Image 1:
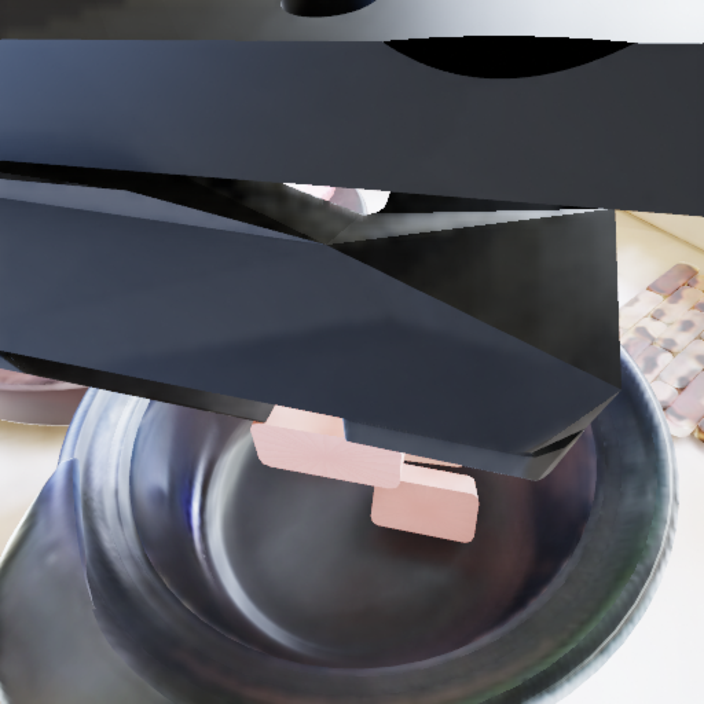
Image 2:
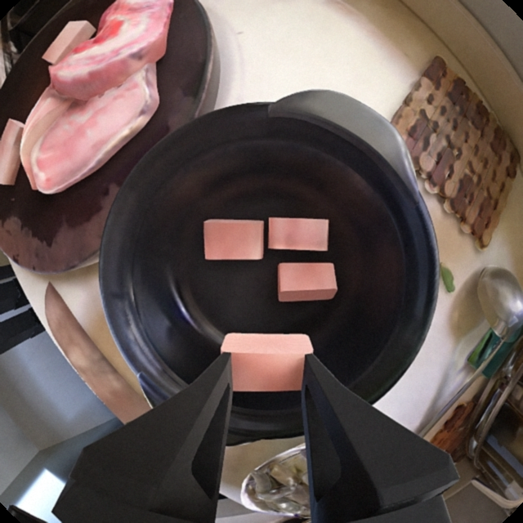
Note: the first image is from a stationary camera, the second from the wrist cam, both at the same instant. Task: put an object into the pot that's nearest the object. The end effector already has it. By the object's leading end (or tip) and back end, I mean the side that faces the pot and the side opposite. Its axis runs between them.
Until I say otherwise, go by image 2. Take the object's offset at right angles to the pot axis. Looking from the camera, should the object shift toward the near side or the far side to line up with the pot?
Near side
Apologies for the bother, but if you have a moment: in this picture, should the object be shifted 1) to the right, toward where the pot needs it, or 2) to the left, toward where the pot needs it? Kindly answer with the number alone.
2
